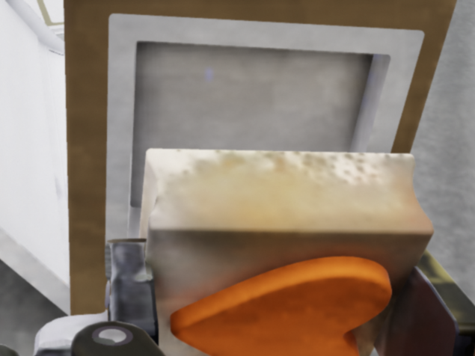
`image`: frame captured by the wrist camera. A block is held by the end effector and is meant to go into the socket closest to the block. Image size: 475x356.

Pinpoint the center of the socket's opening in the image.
x=246, y=157
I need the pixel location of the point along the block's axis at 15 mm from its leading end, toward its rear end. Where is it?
x=266, y=298
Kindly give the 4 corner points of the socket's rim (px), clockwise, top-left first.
x=135, y=40, x=391, y=54, x=338, y=253, x=127, y=241
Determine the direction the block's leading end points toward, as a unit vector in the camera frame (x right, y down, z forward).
[-0.02, -0.82, 0.58]
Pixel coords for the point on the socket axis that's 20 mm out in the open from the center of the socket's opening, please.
x=250, y=213
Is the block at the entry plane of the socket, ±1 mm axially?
No
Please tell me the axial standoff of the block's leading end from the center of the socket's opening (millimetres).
28.5
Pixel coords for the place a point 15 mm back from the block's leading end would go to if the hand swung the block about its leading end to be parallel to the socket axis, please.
x=262, y=289
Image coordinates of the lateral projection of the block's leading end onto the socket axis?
x=252, y=240
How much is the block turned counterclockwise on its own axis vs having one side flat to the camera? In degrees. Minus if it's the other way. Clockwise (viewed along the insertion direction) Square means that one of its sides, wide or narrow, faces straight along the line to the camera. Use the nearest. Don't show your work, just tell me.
-13.8
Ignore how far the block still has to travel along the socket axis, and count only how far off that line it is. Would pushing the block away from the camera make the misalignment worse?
No
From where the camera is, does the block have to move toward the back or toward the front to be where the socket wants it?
back
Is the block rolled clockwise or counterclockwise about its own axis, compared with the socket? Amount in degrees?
0.9 deg clockwise
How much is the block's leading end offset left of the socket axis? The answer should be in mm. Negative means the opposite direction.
-1.1
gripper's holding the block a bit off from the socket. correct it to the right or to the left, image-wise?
to the left
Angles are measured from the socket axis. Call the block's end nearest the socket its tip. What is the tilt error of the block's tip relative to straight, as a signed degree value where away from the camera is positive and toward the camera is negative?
-11.1°
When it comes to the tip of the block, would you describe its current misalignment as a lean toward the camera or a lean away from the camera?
Toward
